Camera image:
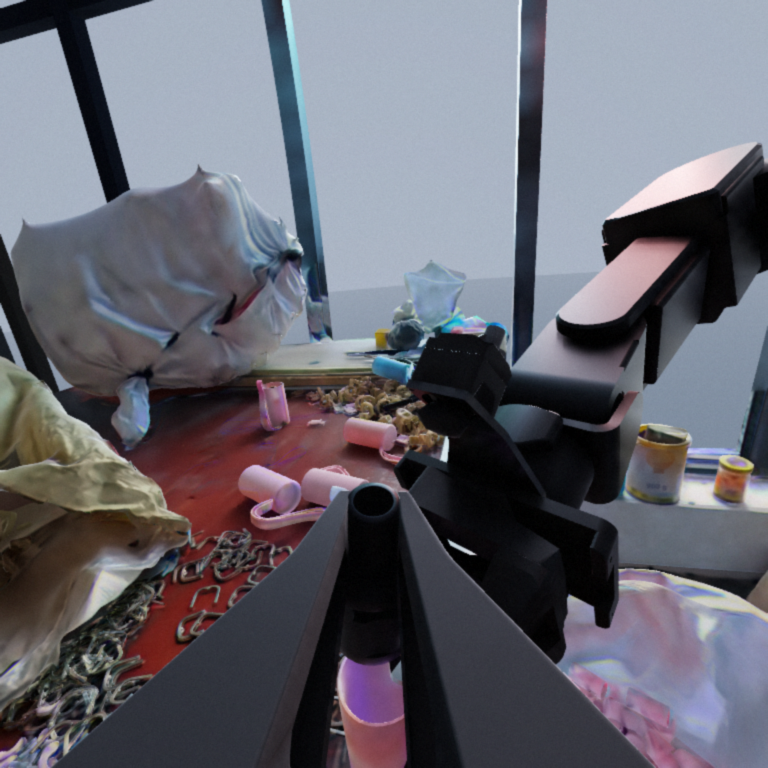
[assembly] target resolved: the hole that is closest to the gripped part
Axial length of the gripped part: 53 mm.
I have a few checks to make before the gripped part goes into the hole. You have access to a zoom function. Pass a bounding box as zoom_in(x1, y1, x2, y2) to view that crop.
zoom_in(210, 378, 600, 768)
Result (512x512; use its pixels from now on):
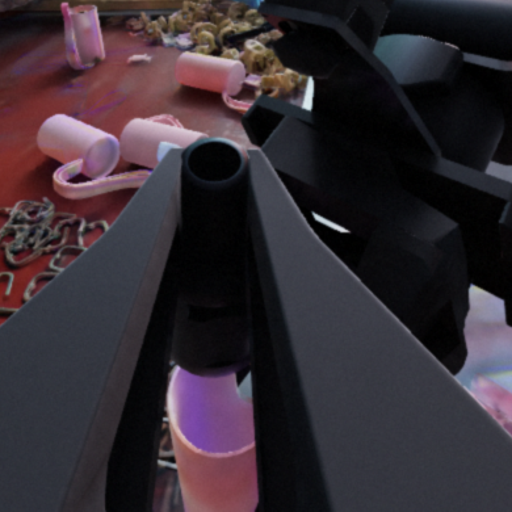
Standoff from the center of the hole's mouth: 28.8 mm
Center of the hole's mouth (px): (223, 391)
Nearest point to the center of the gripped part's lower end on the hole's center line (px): (213, 310)
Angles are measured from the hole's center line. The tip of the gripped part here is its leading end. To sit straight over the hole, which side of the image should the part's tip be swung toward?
Right
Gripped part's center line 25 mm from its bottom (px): (214, 251)
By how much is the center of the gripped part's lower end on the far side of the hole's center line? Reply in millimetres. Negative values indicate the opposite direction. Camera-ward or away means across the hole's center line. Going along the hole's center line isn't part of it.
-1.7
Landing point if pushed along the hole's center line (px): (223, 398)
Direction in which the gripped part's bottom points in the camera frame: [-0.02, 0.88, 0.48]
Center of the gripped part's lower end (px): (213, 317)
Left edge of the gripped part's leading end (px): (157, 325)
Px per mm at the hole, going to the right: 3.8
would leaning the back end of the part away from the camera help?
yes
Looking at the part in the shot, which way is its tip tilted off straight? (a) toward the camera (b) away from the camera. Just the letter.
b
